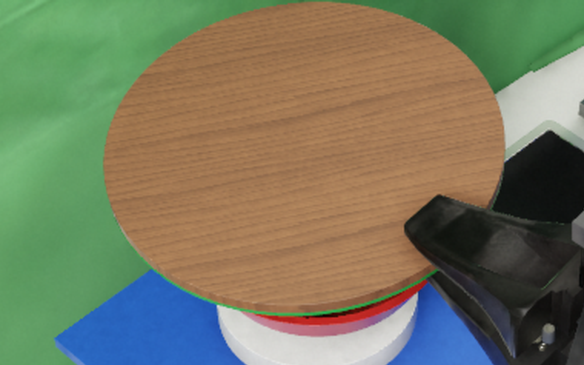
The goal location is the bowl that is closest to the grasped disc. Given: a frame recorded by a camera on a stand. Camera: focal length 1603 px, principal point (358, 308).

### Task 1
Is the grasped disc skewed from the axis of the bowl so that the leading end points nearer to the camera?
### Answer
no
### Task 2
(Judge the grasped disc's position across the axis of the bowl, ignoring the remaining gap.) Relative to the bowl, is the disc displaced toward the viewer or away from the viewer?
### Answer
Away from the viewer
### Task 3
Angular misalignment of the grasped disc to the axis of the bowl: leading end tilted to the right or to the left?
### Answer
right
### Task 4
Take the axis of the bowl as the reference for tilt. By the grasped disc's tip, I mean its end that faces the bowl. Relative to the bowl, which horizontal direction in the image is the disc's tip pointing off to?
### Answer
Right
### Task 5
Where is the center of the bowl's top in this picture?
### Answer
(318, 222)
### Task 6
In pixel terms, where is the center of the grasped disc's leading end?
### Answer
(304, 154)
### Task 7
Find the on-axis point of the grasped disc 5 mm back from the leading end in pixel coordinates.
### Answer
(303, 145)
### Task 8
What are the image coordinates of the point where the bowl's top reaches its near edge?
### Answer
(322, 325)
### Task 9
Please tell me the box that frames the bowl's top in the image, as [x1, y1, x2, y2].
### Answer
[185, 130, 450, 324]
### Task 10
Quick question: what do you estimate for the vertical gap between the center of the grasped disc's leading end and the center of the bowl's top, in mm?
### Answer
24
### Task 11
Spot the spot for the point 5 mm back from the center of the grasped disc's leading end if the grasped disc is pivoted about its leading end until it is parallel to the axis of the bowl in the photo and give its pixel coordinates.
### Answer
(304, 144)
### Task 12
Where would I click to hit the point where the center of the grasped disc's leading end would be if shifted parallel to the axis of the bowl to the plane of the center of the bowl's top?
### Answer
(306, 197)
